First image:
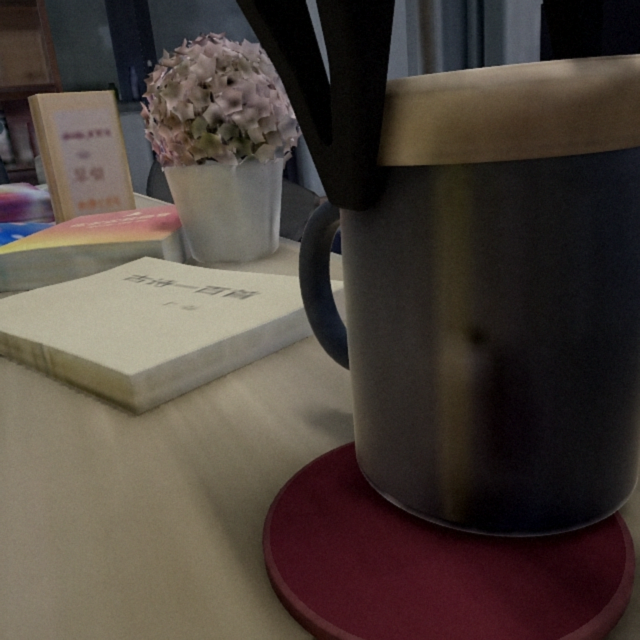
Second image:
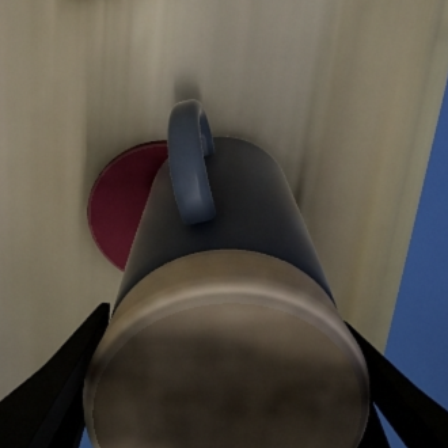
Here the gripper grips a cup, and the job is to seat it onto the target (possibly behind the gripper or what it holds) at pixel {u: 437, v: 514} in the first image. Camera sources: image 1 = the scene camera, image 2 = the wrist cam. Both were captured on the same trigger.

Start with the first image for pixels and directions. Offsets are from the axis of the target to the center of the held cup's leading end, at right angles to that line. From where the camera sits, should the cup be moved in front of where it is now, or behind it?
in front

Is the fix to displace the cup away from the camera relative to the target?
No

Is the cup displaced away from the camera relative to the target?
Yes

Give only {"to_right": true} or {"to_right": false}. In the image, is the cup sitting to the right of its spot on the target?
{"to_right": true}
